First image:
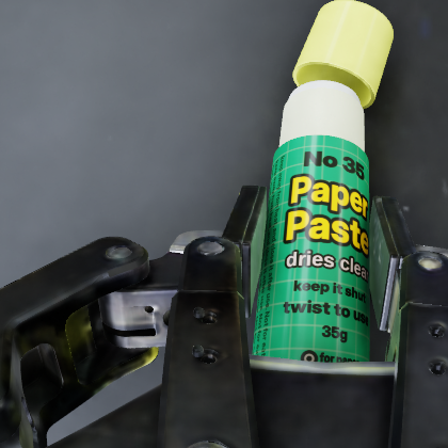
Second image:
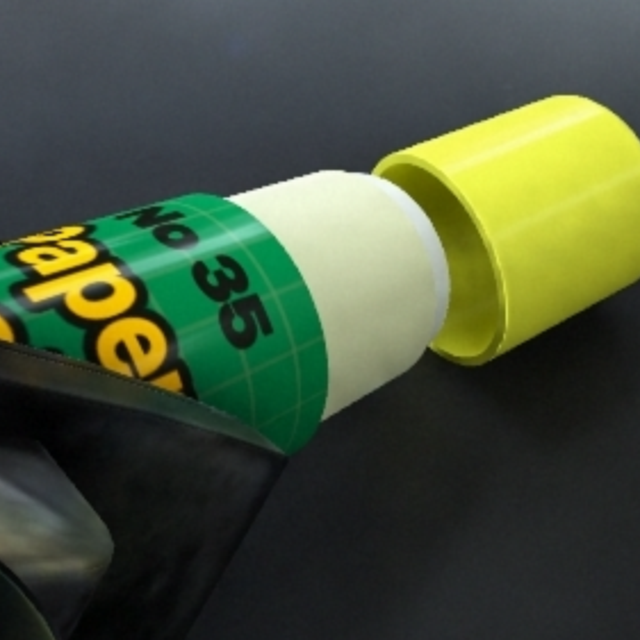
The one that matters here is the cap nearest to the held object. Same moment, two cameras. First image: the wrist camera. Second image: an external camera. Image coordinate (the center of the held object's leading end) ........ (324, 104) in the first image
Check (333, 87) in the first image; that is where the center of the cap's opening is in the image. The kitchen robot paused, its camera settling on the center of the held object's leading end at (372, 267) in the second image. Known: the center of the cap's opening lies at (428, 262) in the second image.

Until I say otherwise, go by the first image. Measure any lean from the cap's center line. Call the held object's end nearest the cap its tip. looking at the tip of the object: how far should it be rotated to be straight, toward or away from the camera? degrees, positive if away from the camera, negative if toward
-16°

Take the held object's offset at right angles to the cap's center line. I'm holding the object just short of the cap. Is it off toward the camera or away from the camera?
It's off toward the camera.

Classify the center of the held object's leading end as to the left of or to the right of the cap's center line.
left

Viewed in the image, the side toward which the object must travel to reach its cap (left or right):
Right
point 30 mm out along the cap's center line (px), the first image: (305, 163)
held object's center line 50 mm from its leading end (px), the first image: (317, 237)
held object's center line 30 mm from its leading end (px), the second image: (185, 347)
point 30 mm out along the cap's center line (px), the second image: (227, 352)
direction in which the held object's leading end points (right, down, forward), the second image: [0.64, -0.27, 0.72]
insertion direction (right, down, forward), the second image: [0.83, -0.36, 0.43]
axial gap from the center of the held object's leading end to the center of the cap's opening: 8.6 mm
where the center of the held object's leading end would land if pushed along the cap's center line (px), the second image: (426, 243)
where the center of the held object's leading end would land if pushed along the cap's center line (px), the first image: (331, 83)

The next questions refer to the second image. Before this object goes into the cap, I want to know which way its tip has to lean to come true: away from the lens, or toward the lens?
Toward the lens
